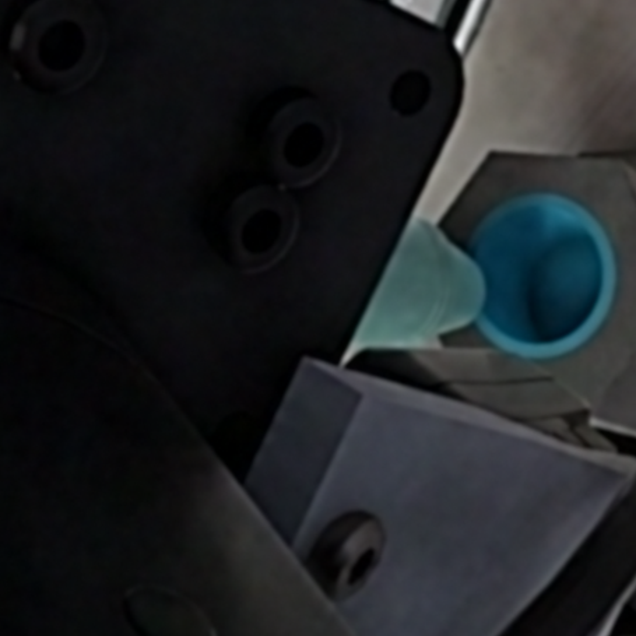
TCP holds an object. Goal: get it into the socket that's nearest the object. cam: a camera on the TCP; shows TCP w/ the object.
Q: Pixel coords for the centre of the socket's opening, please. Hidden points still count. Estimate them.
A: [535, 273]
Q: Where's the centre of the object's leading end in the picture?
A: [454, 290]
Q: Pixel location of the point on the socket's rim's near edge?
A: [598, 301]
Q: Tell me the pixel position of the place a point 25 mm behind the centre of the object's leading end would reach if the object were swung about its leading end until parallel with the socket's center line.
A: [403, 268]
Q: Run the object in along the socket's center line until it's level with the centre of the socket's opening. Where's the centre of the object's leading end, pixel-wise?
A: [456, 291]
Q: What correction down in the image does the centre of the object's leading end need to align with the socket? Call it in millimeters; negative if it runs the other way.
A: -11
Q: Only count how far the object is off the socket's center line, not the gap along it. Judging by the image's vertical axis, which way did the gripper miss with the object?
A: Down
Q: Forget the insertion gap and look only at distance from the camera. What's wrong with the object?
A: Too far from the camera.
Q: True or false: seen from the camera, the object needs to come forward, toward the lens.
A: True
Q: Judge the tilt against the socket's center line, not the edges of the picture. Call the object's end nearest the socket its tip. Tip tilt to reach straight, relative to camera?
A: 2.1° toward the camera.
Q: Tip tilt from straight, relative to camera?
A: 2.1° away from the camera.
